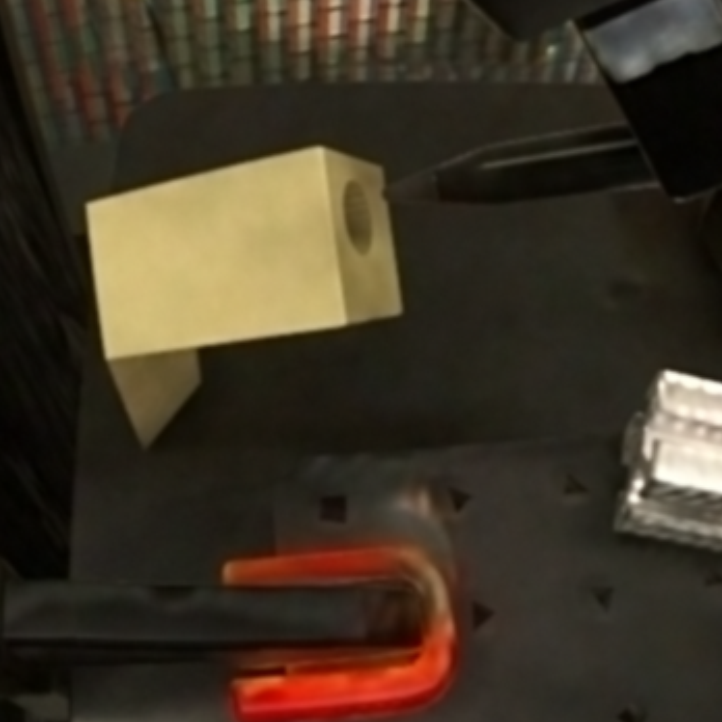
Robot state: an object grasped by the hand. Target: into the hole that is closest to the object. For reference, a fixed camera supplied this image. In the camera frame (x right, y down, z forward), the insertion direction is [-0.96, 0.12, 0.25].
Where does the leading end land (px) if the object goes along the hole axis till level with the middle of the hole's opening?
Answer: (345, 202)
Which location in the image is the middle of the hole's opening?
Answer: (358, 217)
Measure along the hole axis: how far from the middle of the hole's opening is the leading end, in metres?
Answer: 0.007 m
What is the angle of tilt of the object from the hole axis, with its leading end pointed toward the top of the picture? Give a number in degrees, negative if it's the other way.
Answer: 0
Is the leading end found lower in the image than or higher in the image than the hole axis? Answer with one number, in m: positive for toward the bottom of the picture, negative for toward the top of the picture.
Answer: -0.003
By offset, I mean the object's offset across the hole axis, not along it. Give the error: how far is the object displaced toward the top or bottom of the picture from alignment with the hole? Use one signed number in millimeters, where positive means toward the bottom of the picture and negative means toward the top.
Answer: -3 mm
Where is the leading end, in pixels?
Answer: (383, 194)
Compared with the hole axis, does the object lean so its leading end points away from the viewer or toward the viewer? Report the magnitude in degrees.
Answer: away, 1°
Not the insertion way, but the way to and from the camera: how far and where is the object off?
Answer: 5 mm too close to the camera
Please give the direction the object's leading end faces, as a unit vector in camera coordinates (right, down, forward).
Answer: [-0.96, 0.12, 0.26]
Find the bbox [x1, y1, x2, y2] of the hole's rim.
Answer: [342, 179, 372, 255]
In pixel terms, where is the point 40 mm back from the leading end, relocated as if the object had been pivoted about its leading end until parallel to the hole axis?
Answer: (619, 155)
